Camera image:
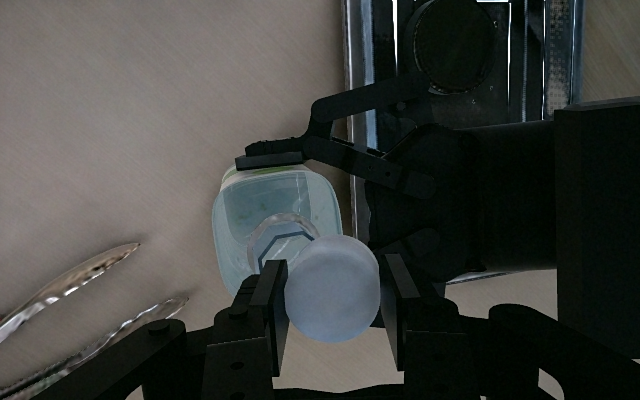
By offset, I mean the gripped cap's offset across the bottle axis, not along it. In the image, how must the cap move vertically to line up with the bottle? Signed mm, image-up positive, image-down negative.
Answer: +2.4 mm
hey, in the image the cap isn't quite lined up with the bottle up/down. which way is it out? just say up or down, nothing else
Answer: down
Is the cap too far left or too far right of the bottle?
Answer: right
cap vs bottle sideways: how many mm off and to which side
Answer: 13.6 mm, right
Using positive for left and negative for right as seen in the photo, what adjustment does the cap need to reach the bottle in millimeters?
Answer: +13.6 mm
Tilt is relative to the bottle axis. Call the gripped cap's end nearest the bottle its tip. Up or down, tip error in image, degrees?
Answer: Up 2°
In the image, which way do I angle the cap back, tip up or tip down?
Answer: Tip down
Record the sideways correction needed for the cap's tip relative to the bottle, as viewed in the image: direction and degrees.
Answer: Left, 16°
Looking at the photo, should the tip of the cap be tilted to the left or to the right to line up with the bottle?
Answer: To the left.
